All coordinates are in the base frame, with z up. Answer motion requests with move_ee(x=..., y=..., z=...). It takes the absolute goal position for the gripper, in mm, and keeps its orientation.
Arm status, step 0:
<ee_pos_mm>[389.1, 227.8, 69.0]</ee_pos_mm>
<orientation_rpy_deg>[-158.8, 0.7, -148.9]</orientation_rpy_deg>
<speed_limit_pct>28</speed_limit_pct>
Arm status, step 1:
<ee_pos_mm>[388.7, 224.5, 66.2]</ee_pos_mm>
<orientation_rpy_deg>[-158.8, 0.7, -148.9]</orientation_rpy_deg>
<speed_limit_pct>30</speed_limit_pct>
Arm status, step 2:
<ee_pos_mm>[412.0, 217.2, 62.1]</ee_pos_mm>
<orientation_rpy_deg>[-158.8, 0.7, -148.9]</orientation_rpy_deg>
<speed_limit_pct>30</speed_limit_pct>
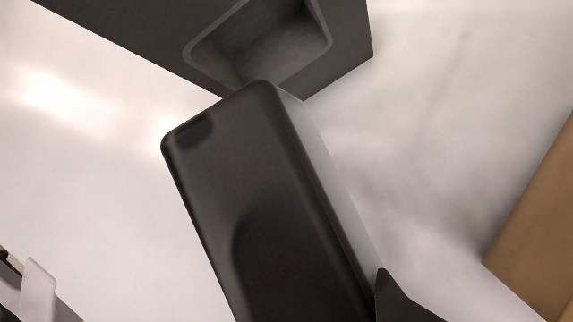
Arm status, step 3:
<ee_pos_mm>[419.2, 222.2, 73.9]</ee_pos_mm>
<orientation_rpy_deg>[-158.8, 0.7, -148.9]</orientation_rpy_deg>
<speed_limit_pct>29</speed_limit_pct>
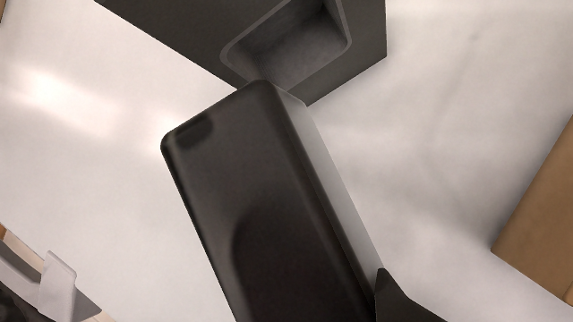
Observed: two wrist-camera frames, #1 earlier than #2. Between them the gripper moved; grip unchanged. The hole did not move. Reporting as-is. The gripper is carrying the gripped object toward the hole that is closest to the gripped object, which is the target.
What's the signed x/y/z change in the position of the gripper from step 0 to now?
[30.1, -5.6, 4.9]

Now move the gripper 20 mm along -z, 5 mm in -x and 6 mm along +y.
move_ee(x=414.2, y=228.2, z=53.9)
